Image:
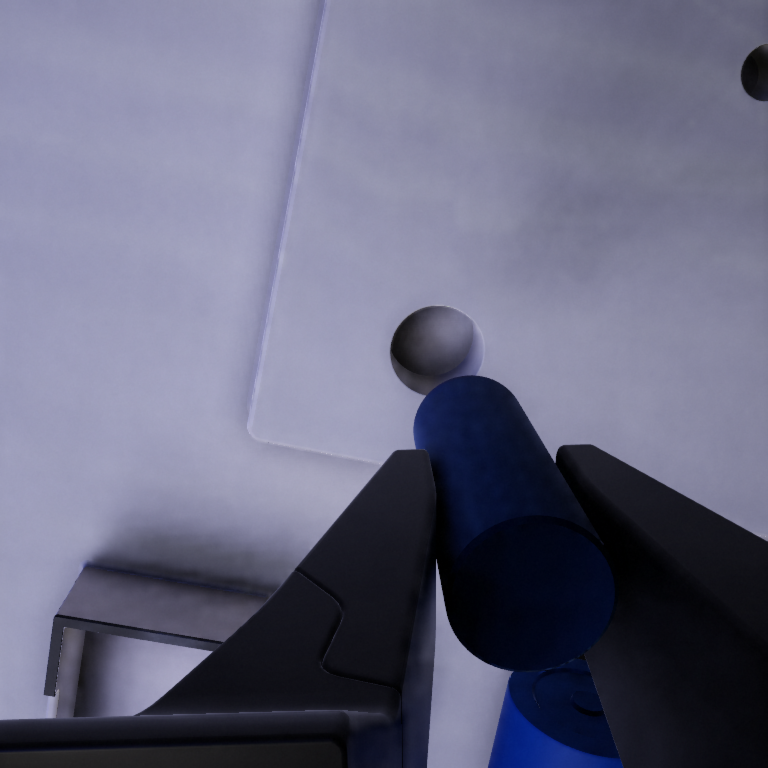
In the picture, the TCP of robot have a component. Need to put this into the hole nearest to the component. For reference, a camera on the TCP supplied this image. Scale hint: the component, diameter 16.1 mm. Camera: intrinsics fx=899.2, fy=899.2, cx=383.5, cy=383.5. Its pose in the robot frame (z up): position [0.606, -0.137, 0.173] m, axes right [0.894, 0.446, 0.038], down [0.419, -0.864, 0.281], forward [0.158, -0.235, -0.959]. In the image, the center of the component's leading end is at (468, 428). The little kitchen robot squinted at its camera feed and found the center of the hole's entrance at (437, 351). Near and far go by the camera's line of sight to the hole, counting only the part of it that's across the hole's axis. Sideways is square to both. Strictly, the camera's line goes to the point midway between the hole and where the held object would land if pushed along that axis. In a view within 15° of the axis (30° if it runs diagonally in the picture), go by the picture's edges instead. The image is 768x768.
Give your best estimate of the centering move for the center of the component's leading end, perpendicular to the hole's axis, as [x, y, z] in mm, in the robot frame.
[-2.3, 1.7, 0.0]
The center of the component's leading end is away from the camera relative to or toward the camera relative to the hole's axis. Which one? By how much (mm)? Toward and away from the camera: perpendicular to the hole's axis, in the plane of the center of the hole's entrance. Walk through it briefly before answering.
Leading end at (468, 428), hole at (437, 351)
Gap along the axis ≈ 35.0 mm
Pushed straight in, it lands at (444, 365)
Its miss has a component of 14.9 px away from the camera
Scale that way ≈ 5.31 px/mm
Offset = 14.9 / 5.31 = 2.8 mm
Answer: away, 2.8 mm
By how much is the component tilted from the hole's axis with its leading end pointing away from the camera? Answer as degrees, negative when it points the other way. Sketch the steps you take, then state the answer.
If it were straight, the component would be seen about 21° from end-on
It's seen about 20° from end-on
Its back end leans 21 - 20 = 1° toward the camera, so its leading end points away from the camera
Answer: +1
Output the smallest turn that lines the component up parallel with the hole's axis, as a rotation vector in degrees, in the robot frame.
[0, 1, 0]
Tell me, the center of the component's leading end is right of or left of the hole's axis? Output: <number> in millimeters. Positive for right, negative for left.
+0.3
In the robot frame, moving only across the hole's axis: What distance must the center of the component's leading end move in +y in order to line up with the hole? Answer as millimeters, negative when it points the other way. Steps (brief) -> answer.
Move right ≈ -0.3 mm, along [0.67, 0.74, 0.00]
Move away from the camera ≈ -2.8 mm, along [0.74, -0.67, 0.00]
y: -0.3 × 0.74 + -2.8 × -0.67 = 1.7 mm
Answer: +1.7
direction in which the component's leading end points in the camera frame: [-0.03, -0.27, 0.96]
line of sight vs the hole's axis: 15°
